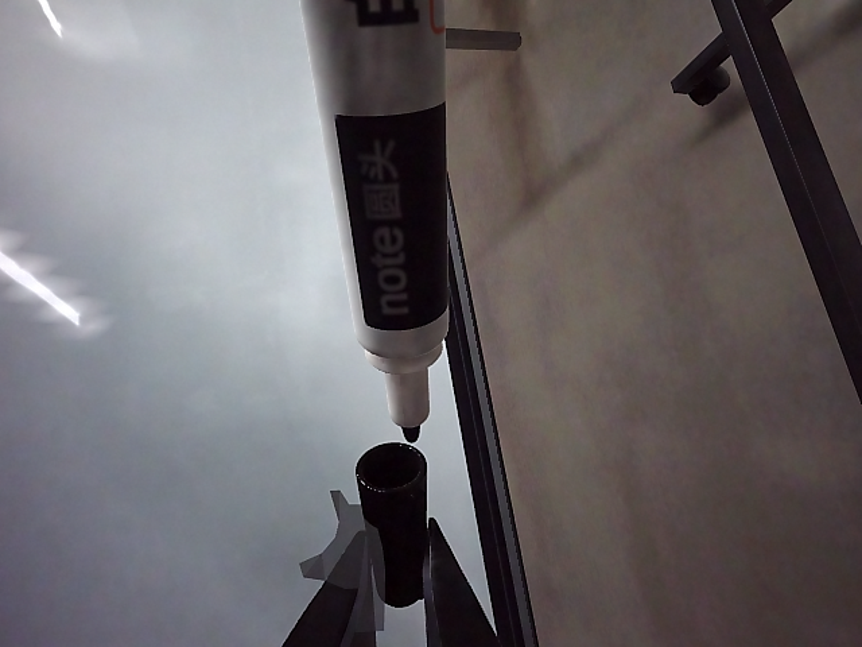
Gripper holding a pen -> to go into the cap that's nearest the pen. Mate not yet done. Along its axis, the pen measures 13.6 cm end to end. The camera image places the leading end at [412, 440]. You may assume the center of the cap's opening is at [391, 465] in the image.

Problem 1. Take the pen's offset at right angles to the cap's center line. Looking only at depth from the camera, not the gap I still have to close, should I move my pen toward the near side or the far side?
Toward the far side.

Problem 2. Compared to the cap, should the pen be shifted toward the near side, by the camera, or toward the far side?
Toward the far side, 1.6 mm.

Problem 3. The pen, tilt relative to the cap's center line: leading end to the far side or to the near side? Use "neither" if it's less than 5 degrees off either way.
Far side

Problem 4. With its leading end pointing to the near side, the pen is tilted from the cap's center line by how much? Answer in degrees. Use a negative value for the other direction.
-9

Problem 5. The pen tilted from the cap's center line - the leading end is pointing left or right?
Right

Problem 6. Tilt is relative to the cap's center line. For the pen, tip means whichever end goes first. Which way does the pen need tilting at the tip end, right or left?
Left

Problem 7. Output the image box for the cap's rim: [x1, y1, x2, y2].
[361, 445, 420, 487]

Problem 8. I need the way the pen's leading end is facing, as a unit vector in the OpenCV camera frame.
[0.04, 0.81, 0.59]

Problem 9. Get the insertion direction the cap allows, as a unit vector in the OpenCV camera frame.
[0.02, 0.89, 0.45]

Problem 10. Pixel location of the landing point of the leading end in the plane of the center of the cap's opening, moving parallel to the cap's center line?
[413, 469]

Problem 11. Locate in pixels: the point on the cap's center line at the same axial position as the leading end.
[389, 437]
